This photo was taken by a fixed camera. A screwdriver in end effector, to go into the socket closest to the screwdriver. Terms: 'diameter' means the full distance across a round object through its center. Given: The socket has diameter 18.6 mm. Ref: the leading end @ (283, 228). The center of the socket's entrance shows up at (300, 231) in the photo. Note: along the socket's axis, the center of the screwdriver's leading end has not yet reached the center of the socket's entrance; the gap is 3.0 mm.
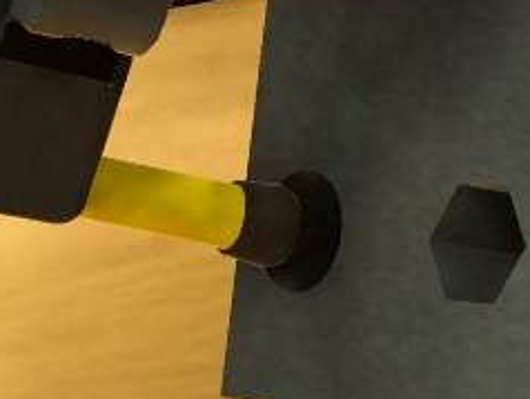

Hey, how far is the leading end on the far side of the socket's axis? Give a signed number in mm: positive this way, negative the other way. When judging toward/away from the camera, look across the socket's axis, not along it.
0
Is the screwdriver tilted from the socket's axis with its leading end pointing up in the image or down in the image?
Down
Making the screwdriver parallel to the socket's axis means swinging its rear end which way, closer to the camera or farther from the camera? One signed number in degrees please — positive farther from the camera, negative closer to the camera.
-14
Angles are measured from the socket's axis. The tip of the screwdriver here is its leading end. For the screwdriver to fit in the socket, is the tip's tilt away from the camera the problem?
No
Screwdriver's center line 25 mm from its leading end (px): (130, 195)
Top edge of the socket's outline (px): (309, 169)
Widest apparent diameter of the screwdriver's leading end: 81 px
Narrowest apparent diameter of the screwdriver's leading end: 36 px
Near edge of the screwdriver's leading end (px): (301, 230)
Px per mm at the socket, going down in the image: 6.7
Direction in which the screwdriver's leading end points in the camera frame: [0.87, 0.17, 0.47]
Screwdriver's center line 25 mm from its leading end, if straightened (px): (149, 207)
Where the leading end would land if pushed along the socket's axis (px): (298, 230)
